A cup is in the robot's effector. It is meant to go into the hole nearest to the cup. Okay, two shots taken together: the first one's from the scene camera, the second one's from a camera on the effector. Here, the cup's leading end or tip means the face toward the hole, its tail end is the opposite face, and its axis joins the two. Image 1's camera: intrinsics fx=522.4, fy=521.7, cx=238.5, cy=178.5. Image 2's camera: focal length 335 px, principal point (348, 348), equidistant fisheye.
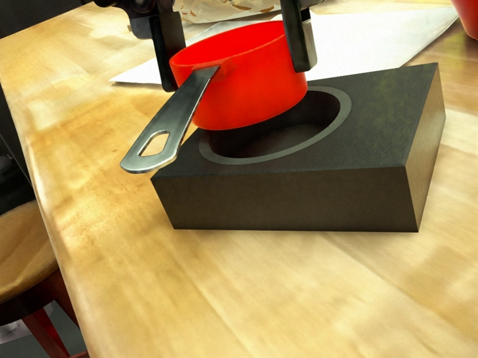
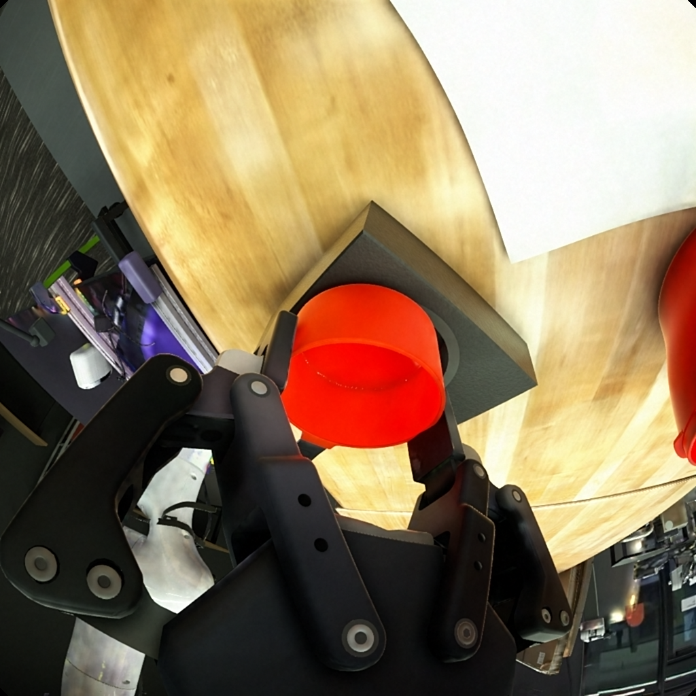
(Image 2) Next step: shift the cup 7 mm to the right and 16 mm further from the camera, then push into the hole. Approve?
Not yet. Tilt the cup's tail end 3° to the left and 2° further from the camera, pivoting on its leading end. Then make that move, and guide it straight in.
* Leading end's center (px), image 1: (249, 105)
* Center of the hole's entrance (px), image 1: (272, 121)
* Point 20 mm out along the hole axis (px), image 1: (260, 83)
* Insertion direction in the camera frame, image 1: [0.31, 0.83, 0.47]
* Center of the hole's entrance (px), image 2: (377, 359)
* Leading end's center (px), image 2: (364, 342)
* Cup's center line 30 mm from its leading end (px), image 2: (357, 398)
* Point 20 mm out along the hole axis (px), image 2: (372, 394)
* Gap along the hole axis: 6 mm
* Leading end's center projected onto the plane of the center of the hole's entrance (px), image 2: (365, 332)
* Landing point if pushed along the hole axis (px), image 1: (253, 115)
